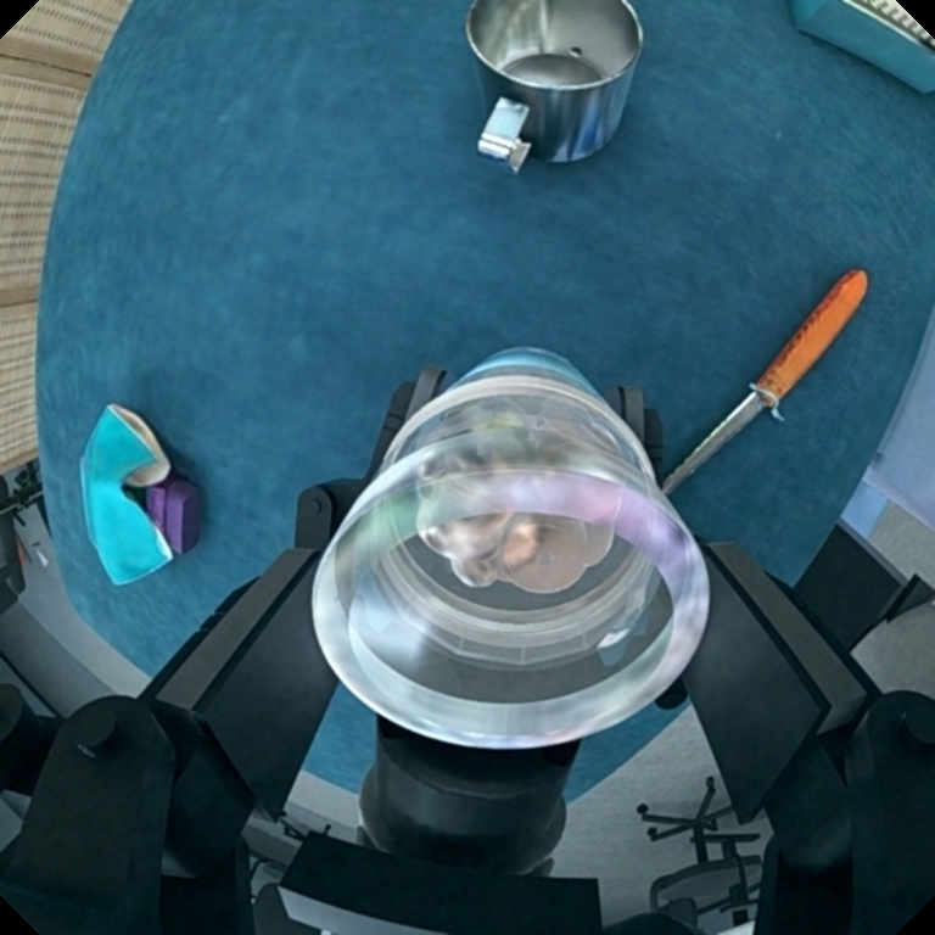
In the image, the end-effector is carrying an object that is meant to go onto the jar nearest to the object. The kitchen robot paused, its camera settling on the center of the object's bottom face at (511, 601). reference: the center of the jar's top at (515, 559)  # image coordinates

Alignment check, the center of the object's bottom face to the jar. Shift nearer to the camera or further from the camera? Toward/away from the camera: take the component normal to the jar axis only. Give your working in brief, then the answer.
Leading end at (511, 601), jar at (515, 559)
Gap along the axis ≈ 6.6 mm
Pushed straight on, it lands at (514, 577)
Its miss has a component of 17.3 px further from the camera
Scale that way ≈ 5.04 px/mm
Offset = 17.3 / 5.04 = 3.4 mm
Answer: Nearer
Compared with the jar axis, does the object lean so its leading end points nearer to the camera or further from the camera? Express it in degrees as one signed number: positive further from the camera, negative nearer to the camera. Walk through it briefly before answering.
Leading end at (511, 601)
10 mm back along its center line: (512, 649)
If it were straight, that would be at (505, 645)
The difference has a component of 3.3 px further from the camera
At about 5.2 px/mm, that's 3.3 / 5.2 = 0.6 mm
Its back end leans asin(0.6 / 10) = 3° that way, so its leading end points nearer to the camera
Answer: -3
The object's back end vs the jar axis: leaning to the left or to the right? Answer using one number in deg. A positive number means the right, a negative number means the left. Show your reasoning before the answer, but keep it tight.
Leading end at (511, 601)
10 mm back along its center line: (512, 649)
If it were straight, that would be at (505, 645)
The difference has a component of 7.2 px to the right
At about 7.39 px/mm, that's 7.2 / 7.39 = 1.0 mm
Its back end leans asin(1.0 / 10) = 6° that way, so its leading end points to the left
Answer: +6
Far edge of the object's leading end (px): (496, 703)
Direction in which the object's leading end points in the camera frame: [0.06, -0.41, 0.91]
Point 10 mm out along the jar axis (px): (510, 596)
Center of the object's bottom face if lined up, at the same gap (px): (512, 583)
